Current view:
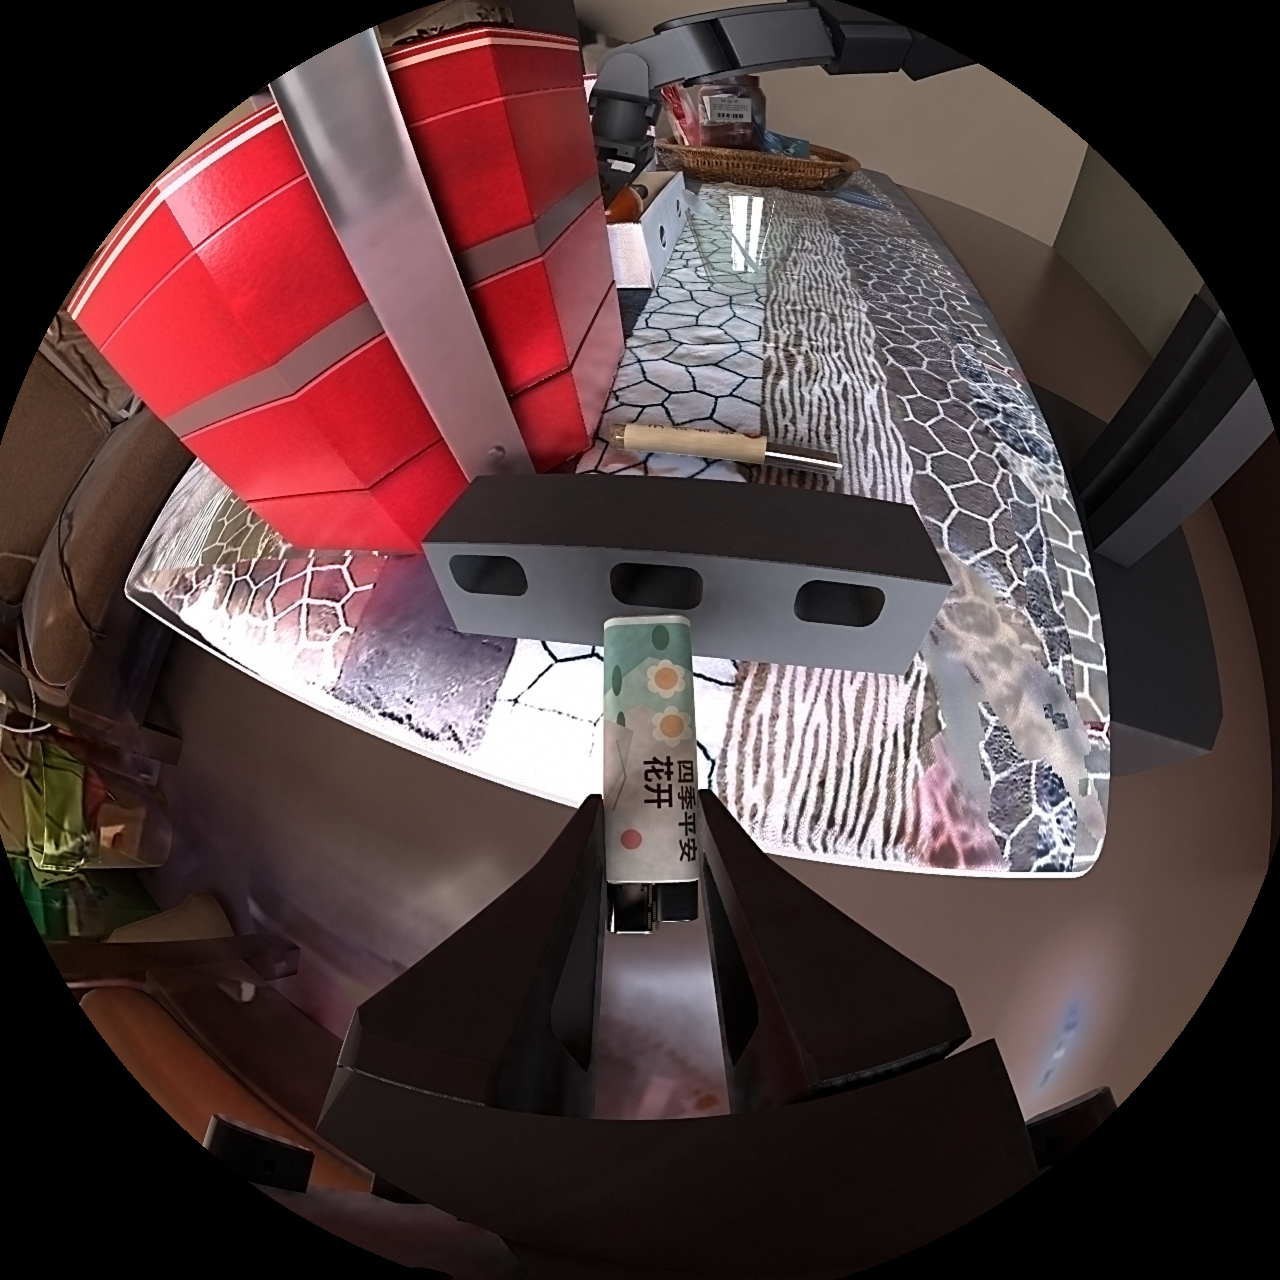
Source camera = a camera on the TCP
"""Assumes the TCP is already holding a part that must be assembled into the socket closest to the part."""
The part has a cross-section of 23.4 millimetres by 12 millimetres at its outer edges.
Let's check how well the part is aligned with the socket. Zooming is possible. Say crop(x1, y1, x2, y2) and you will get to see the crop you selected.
crop(430, 330, 990, 890)
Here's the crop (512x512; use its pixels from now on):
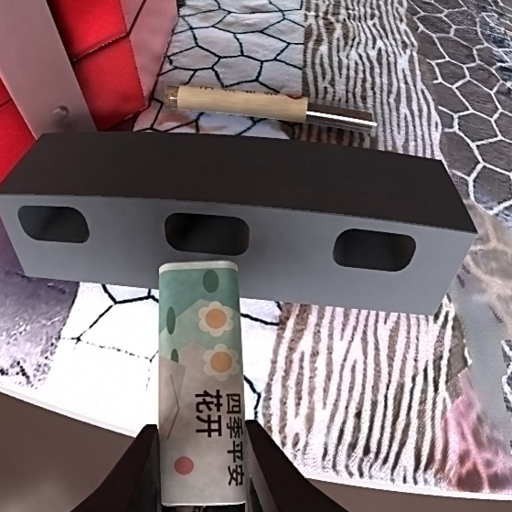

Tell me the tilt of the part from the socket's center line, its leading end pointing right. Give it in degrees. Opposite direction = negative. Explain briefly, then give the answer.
Leading end at [198, 268]
50 mm back along its center line: [202, 439]
If it were straight, that would be at [164, 422]
The difference has a component of 43.9 px right
At about 3.99 px/mm, that's 43.9 / 3.99 = 11.0 mm
Its back end leans asin(11.0 / 50) = 13° that way, so its leading end points left
Answer: -13

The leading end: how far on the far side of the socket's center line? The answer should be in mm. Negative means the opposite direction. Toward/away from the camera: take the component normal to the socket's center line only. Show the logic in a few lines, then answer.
Leading end at [198, 268], socket at [206, 234]
Gap along the axis ≈ 18.4 mm
Pushed straight in, it lands at [207, 228]
Its miss has a component of 5.9 px closer to the camera
Scale that way ≈ 2.24 px/mm
Offset = 5.9 / 2.24 = 2.6 mm
Answer: -2.6

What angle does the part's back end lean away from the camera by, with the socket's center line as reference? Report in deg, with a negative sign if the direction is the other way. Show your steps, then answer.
If it were straight, the part would be seen about 47° from end-on
It's seen about 67° from end-on
Its back end leans 67 - 47 = 20° farther from the camera, so its leading end points closer to the camera
Answer: 20

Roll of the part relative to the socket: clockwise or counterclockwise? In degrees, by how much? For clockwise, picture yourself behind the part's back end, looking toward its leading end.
1 degree clockwise

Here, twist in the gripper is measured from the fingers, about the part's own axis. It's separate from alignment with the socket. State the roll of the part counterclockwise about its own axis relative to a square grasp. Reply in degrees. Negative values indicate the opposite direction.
1

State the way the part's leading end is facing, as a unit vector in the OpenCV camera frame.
[-0.02, -0.93, 0.36]

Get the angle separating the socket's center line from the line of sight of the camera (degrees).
42
